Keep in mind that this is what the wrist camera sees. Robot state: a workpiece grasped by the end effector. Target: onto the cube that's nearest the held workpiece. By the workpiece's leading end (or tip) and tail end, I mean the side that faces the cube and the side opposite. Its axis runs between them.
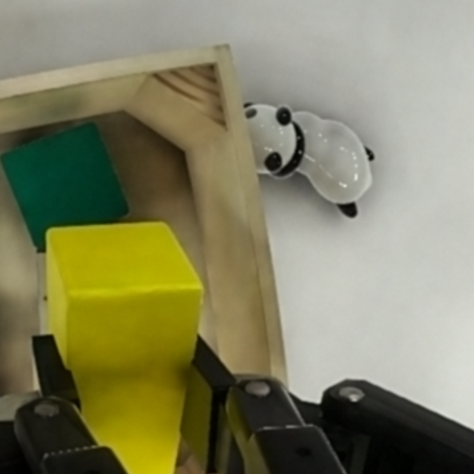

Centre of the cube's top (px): (92, 304)
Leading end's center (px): (103, 325)
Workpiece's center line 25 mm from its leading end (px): (121, 390)
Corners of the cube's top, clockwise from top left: (35, 251), (145, 247), (146, 356), (39, 359)
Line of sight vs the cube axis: 9°
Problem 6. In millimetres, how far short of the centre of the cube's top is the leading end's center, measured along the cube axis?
Hard to tell when looking along the axis: probably 13 to 34 mm. A look from the side would help.
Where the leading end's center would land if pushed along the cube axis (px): (98, 316)
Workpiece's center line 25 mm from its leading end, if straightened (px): (113, 343)
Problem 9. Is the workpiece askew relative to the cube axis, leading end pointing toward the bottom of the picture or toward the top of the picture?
Up
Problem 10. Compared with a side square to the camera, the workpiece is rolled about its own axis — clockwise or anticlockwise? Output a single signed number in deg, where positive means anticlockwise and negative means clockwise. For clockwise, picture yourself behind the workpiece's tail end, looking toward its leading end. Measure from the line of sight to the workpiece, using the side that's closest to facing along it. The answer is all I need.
-15
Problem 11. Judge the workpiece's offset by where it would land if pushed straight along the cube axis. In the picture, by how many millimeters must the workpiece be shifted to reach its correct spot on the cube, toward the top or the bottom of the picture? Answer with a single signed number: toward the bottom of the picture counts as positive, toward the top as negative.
-3.5 mm
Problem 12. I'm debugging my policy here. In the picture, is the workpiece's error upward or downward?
Downward
